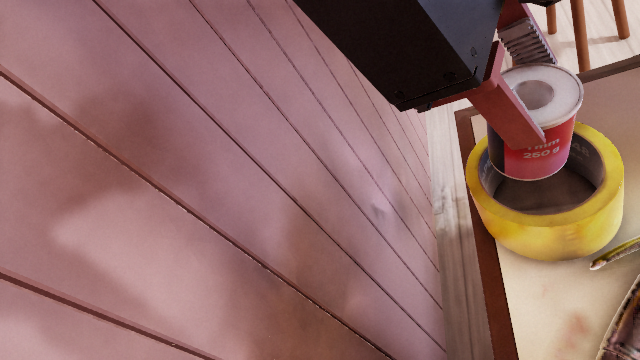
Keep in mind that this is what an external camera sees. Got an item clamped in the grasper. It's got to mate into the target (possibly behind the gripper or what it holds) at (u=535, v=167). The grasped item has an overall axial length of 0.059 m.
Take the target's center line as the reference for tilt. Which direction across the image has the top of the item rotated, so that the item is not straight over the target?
Right
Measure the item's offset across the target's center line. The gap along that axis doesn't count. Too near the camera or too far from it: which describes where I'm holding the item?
Too far from it.
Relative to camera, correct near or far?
Near
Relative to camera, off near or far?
Far
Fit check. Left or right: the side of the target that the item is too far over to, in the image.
Left
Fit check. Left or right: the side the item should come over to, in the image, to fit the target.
Right
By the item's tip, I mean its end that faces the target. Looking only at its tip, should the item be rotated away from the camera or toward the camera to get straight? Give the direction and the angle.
Toward the camera, 3.6°
